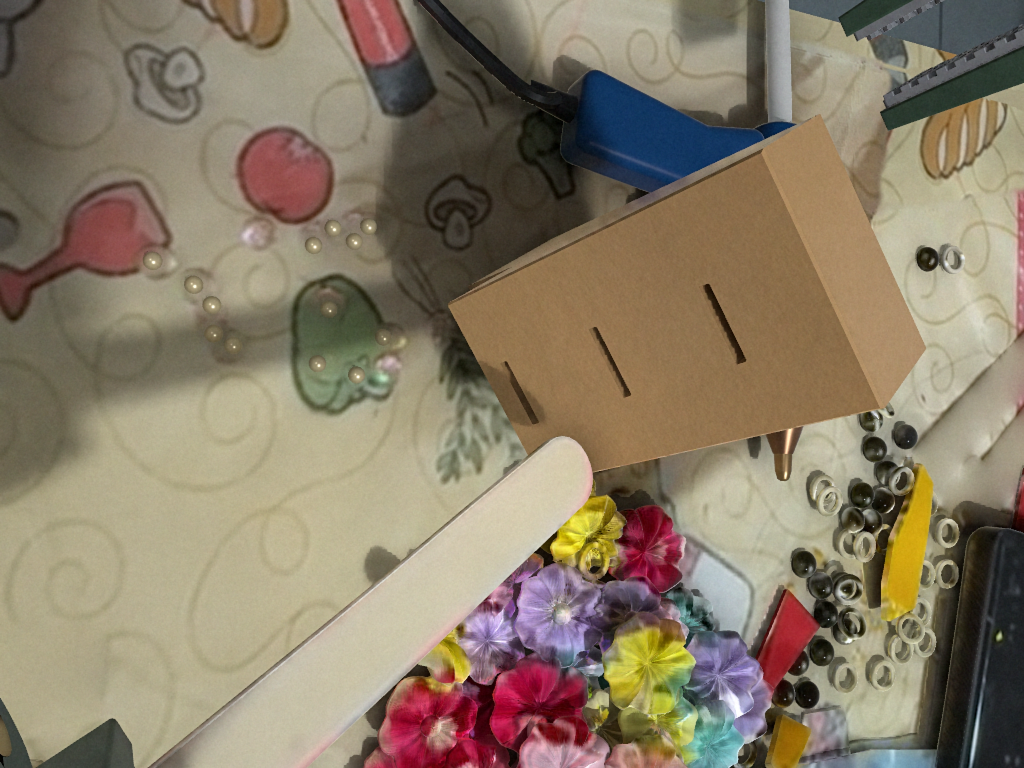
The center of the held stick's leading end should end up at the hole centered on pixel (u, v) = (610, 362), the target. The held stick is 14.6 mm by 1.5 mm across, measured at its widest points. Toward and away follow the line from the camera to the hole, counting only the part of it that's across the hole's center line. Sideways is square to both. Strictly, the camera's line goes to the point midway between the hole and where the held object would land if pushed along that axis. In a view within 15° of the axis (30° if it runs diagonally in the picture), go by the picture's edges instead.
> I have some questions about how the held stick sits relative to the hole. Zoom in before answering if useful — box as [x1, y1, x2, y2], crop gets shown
[420, 290, 760, 630]
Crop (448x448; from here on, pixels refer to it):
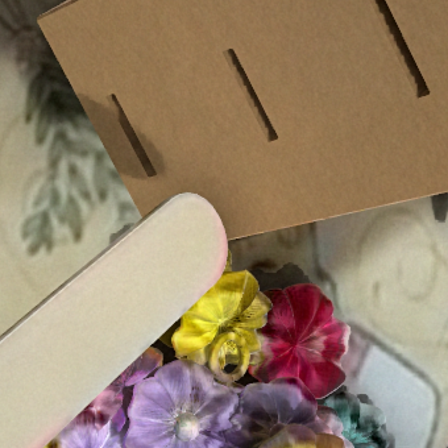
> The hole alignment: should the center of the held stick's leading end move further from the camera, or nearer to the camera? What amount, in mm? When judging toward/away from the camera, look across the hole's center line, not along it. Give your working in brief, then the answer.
Leading end at [217, 218], hole at [250, 95]
Gap along the axis ≈ 8.1 mm
Pushed straight in, it lands at [245, 193]
Its miss has a component of 67.4 px further from the camera
Scale that way ≈ 4.85 px/mm
Offset = 67.4 / 4.85 = 13.9 mm
Answer: nearer, 13.9 mm
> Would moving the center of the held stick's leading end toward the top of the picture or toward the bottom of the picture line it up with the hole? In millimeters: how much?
up, 10.8 mm
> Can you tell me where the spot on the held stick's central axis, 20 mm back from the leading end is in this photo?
[139, 287]
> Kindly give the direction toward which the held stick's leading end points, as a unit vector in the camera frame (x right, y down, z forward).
[0.60, -0.42, 0.68]
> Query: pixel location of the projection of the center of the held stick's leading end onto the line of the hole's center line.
[221, 118]
